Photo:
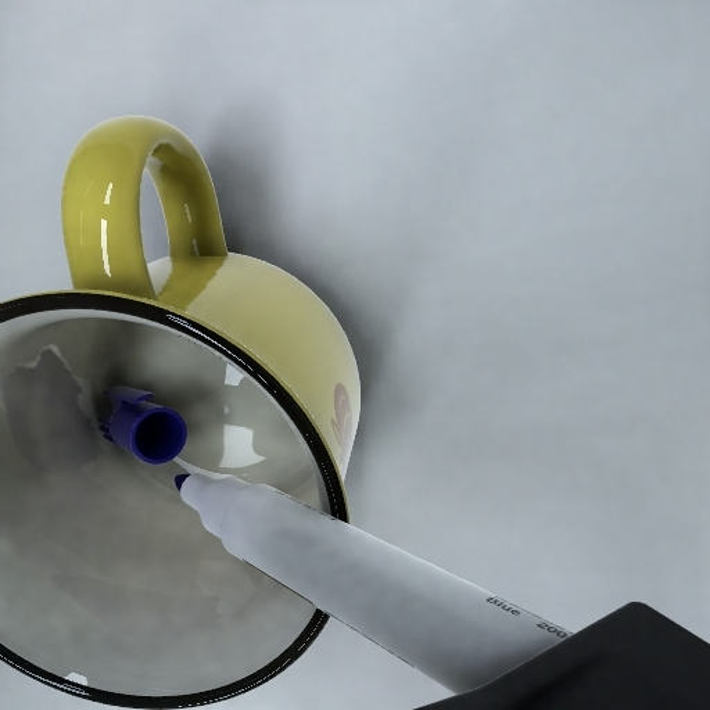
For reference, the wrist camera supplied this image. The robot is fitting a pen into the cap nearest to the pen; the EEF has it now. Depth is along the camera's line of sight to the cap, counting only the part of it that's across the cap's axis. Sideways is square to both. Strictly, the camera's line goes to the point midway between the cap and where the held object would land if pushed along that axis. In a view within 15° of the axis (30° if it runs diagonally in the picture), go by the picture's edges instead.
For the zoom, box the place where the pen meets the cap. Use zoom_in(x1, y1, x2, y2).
zoom_in(20, 390, 220, 590)
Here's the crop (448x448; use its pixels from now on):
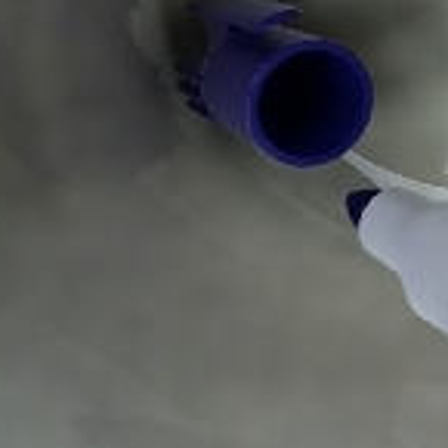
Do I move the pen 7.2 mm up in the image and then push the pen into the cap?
Not yet. Swing the pen's back end 14° closer to the camera, pivoting on its leading end. Then make that move, and slide it straight in.
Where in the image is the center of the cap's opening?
(312, 103)
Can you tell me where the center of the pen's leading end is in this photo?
(350, 199)
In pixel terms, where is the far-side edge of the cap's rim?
(356, 127)
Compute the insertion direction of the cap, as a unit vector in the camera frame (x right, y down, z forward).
[-0.58, -0.04, 0.81]
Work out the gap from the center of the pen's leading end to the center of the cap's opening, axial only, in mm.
25.6 mm
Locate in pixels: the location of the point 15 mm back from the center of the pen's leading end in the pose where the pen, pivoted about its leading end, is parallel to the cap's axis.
(403, 231)
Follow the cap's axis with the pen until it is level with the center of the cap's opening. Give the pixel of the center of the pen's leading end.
(279, 156)
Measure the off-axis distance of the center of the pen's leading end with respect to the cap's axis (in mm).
7.2 mm
